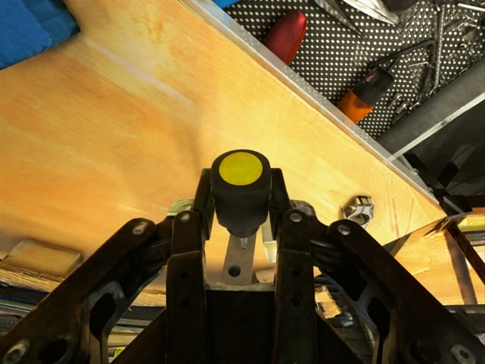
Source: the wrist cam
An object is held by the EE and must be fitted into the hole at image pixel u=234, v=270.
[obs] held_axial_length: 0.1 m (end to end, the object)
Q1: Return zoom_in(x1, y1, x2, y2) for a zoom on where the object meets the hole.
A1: zoom_in(200, 220, 300, 320)
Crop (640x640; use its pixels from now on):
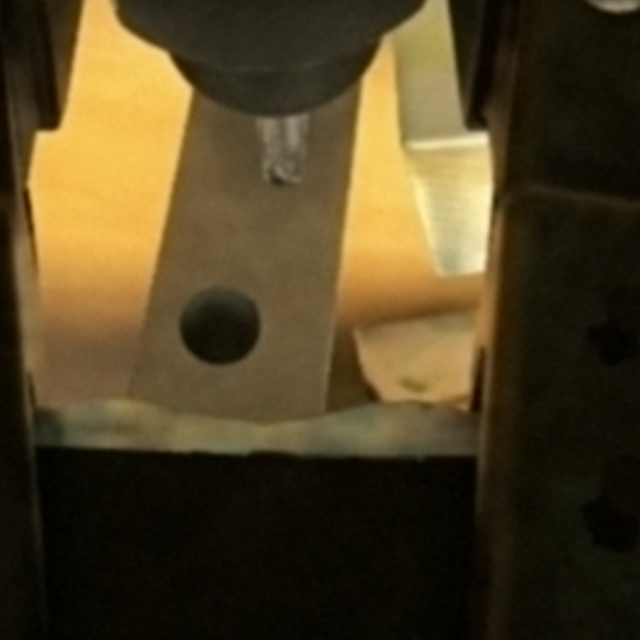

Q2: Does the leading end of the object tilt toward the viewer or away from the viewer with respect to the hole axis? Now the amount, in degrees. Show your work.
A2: Leading end at (285, 183)
30 mm back along its center line: (280, 73)
If it were straight, that would be at (303, 46)
The difference has a component of 27.5 px toward the viewer
At about 7.46 px/mm, that's 27.5 / 7.46 = 3.7 mm
Its tail end leans asin(3.7 / 30) = 7° that way, so its leading end points away from the viewer
So: 7° away

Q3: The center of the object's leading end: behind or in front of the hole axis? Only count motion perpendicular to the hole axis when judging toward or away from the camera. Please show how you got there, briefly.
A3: Leading end at (285, 183), hole at (220, 324)
Gap along the axis ≈ 4.9 mm
Pushed straight in, it lands at (283, 202)
Its miss has a component of 128.3 px away from the viewer
Scale that way ≈ 7.45 px/mm
Offset = 128.3 / 7.45 = 17.2 mm
So: Behind

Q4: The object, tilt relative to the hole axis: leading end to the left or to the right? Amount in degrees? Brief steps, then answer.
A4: Leading end at (285, 183)
30 mm back along its center line: (280, 73)
If it were straight, that would be at (303, 46)
The difference has a component of 20.2 px to the left
At about 8.88 px/mm, that's 20.2 / 8.88 = 2.3 mm
Its tail end leans asin(2.3 / 30) = 4° that way, so its leading end points to the right
So: 4° right

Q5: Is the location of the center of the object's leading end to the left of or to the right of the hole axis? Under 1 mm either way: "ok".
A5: Right

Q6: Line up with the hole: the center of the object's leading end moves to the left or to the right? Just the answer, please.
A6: Left
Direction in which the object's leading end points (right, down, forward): [0.03, 0.62, 0.78]
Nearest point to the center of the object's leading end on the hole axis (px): (222, 306)
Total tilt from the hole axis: 8°
